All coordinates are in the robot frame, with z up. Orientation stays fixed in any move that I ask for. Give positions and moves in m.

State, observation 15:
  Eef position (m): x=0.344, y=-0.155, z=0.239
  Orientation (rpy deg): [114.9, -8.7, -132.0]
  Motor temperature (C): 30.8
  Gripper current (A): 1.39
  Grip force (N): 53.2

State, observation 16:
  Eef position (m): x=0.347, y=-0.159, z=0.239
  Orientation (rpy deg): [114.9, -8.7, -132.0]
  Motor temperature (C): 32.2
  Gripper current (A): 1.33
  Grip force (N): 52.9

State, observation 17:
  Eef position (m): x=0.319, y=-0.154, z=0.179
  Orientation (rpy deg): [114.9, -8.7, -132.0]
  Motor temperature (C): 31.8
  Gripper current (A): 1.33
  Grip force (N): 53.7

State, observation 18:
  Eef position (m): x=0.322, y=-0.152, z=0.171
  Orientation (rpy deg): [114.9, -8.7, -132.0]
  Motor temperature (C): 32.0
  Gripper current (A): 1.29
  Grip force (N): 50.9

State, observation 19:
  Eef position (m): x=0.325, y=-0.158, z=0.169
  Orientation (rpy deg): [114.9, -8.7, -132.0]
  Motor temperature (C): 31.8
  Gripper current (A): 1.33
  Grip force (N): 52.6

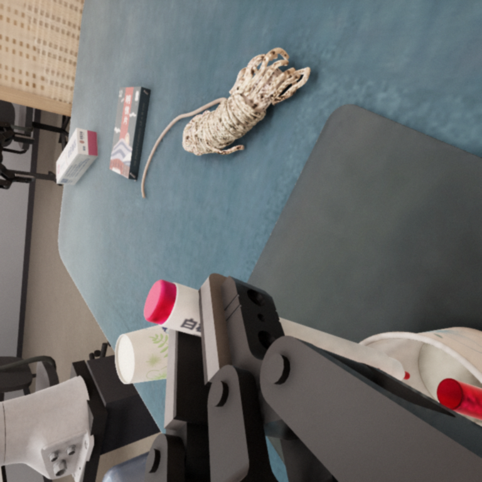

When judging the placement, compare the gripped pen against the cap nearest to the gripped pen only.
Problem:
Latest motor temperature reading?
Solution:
31.8 C

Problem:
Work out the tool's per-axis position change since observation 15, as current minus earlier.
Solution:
x=-0.019, y=-0.003, z=-0.070

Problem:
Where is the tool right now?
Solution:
x=0.325, y=-0.158, z=0.169
